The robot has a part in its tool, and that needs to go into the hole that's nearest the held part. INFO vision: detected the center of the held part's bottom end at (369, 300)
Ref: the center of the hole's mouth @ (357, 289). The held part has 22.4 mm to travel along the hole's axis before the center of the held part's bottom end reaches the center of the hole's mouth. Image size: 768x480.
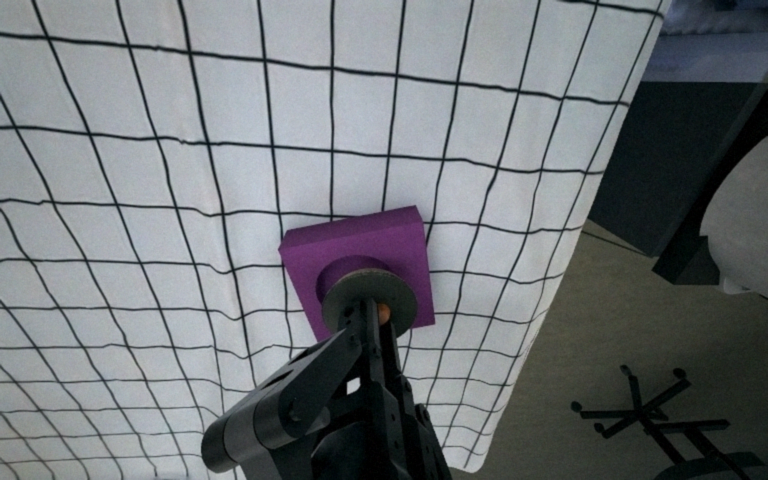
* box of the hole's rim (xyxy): [315, 255, 397, 320]
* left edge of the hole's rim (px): (315, 291)
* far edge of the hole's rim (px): (358, 320)
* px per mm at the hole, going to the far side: 1.1
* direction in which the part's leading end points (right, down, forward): [-0.08, -0.48, 0.87]
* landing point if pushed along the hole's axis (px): (368, 279)
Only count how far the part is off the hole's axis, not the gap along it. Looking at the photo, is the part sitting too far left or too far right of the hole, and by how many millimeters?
Too far right, 8.4 mm
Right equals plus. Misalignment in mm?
8.4 mm
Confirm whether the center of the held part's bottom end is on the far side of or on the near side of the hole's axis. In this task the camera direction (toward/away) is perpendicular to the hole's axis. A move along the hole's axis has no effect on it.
near side
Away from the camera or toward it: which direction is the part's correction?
Away from the camera.
